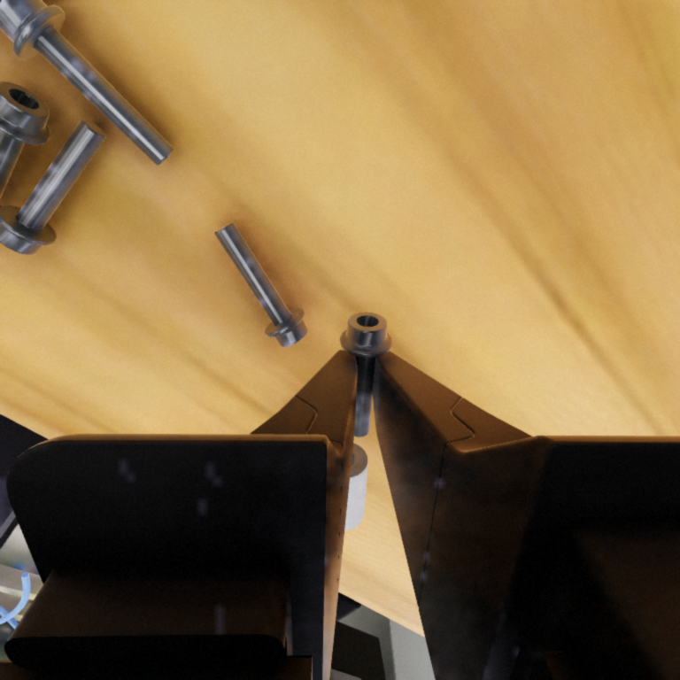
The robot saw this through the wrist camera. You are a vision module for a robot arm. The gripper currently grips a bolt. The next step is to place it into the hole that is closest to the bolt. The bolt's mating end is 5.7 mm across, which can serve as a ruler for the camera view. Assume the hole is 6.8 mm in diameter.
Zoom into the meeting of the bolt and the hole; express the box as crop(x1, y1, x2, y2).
crop(260, 330, 450, 520)
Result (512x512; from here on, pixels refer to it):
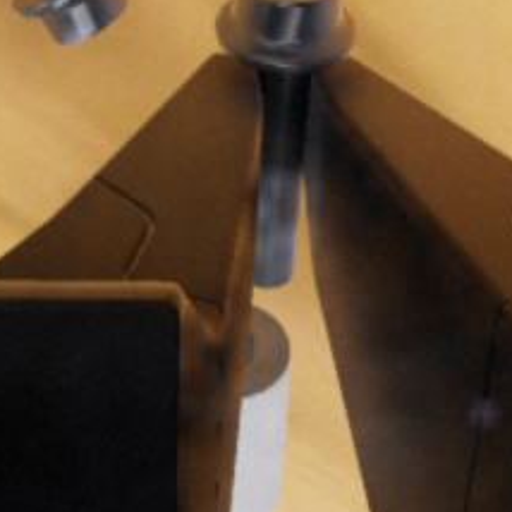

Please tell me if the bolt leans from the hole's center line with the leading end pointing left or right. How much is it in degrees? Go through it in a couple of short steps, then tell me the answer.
Leading end at (266, 271)
30 mm back along its center line: (285, 35)
If it were straight, that would be at (280, 34)
The difference has a component of 4.5 px right
At about 10.89 px/mm, that's 4.5 / 10.89 = 0.4 mm
Its tail end leans asin(0.4 / 30) = 1° that way, so its leading end points left
So: left, 1 deg

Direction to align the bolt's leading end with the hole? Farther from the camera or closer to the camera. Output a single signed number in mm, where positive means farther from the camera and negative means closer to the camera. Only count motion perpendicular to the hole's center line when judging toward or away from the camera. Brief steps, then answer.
Leading end at (266, 271), hole at (226, 347)
Gap along the axis ≈ 10.1 mm
Pushed straight in, it lands at (263, 337)
Its miss has a component of 12.6 px farther from the camera
Scale that way ≈ 6.99 px/mm
Offset = 12.6 / 6.99 = 1.8 mm
So: -1.8

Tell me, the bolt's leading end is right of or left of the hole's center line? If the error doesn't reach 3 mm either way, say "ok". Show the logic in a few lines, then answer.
Leading end at (266, 271), hole at (226, 347)
Gap along the axis ≈ 10.1 mm
Pushed straight in, it lands at (263, 337)
Its miss has a component of 36.2 px right
Scale that way ≈ 9.07 px/mm
Offset = 36.2 / 9.07 = 4.0 mm
So: right
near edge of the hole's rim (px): (224, 372)
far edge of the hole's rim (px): (227, 323)
